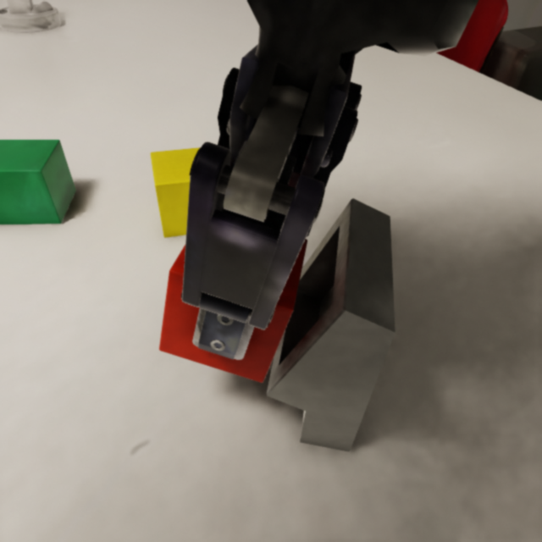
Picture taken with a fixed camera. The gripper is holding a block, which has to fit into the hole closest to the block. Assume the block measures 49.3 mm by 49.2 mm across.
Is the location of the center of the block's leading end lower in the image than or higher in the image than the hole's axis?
lower

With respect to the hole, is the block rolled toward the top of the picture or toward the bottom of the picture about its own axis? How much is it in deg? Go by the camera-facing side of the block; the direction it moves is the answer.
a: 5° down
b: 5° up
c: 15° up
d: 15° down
b

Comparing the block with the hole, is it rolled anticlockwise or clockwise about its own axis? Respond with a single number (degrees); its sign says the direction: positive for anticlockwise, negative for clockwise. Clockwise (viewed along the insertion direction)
5

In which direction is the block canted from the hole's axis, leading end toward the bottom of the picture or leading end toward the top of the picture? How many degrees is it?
up, 6°

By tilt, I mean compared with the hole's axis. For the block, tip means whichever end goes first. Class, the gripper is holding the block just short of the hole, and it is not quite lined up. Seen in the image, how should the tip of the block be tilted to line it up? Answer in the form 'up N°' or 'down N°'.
down 6°

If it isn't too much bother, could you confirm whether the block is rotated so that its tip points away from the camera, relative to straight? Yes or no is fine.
No

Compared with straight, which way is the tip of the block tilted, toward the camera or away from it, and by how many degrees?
Toward the camera, 8°
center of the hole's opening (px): [309, 295]
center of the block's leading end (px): [286, 310]
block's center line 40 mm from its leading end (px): [202, 283]
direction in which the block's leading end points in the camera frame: [0.95, 0.31, 0.02]
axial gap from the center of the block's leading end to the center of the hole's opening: 7 mm
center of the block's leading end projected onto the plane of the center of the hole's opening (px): [300, 316]
